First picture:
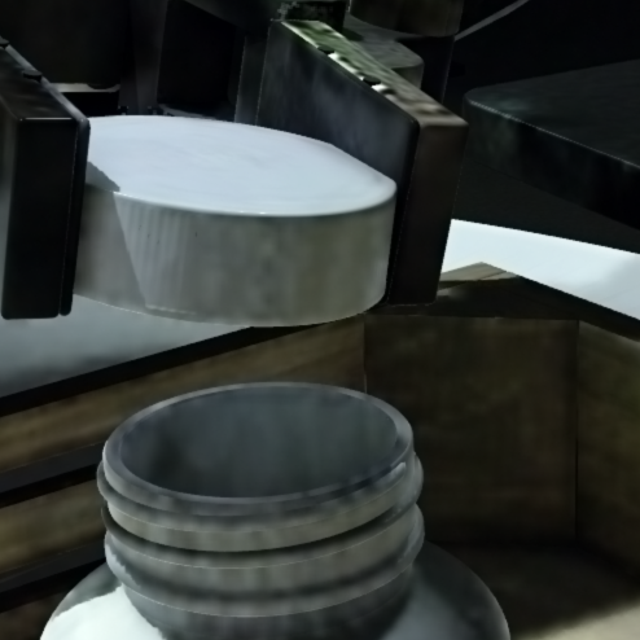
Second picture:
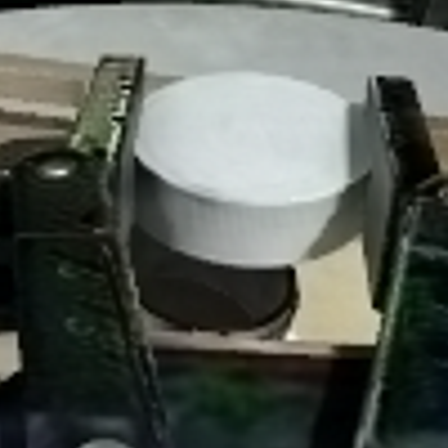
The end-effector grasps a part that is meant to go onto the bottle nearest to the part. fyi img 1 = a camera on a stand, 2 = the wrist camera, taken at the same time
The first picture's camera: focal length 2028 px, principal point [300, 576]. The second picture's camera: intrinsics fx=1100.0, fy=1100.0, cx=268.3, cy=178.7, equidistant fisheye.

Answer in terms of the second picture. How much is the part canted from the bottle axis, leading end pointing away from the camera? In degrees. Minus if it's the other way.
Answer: -1
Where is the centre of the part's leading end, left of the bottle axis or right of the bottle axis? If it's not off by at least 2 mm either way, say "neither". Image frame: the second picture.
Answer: right
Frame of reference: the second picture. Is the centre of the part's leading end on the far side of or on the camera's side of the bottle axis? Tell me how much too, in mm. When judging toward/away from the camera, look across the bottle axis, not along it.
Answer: 4 mm to the camera's side
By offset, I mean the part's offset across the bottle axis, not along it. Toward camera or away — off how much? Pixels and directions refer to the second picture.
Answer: 4 mm toward the camera.
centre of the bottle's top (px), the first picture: [259, 439]
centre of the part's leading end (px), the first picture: [203, 266]
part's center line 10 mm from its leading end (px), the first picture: [212, 176]
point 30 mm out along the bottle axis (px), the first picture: [241, 177]
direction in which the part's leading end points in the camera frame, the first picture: [-0.12, 0.90, 0.42]
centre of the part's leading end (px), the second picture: [247, 192]
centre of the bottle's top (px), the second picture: [202, 262]
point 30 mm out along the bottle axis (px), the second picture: [243, 122]
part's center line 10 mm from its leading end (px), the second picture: [252, 139]
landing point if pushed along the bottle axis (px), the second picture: [220, 281]
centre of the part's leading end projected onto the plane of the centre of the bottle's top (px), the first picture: [216, 433]
